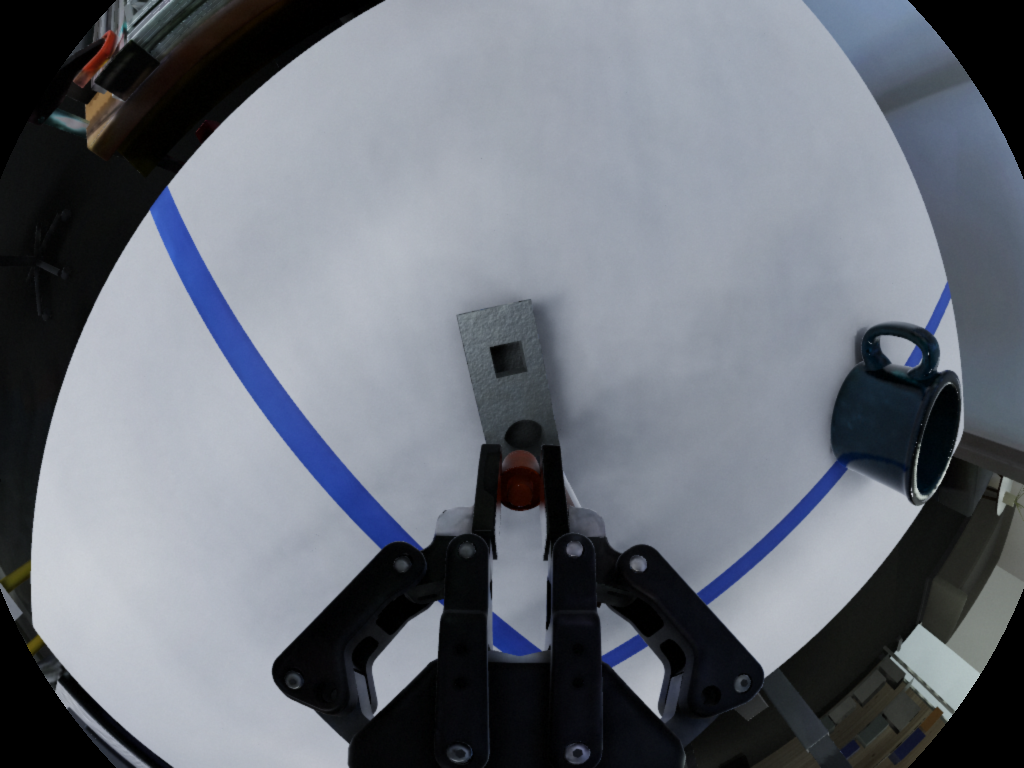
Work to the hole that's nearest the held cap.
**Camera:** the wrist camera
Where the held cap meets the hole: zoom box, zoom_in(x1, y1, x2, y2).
zoom_in(450, 390, 560, 500)
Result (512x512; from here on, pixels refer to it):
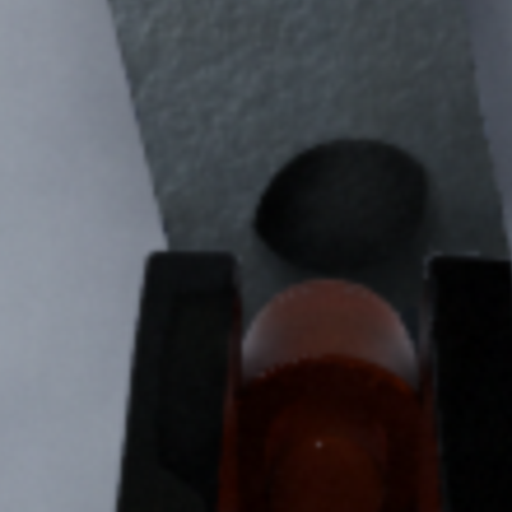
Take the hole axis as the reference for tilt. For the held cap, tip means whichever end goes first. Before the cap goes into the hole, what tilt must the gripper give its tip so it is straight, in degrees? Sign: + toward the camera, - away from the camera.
+2°
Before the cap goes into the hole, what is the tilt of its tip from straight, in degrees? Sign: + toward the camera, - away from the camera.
-2°
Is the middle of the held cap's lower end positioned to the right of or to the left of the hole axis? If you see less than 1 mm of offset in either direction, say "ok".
left
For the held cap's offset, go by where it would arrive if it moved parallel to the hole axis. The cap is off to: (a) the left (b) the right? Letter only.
a
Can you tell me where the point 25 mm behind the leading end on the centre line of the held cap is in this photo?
(326, 474)
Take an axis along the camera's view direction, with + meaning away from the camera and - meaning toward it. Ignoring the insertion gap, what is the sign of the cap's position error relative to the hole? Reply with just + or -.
+
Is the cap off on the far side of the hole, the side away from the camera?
Yes
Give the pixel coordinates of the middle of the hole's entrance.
(353, 234)
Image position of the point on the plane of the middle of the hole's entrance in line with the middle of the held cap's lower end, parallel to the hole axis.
(302, 258)
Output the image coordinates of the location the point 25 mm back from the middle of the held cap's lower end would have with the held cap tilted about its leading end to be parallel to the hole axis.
(358, 477)
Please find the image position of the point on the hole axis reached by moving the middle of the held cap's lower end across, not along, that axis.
(386, 328)
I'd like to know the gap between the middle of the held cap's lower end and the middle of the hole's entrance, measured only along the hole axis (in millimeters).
26.8 mm
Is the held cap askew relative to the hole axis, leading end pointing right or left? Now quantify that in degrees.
right, 5°
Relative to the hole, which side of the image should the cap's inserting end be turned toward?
Left
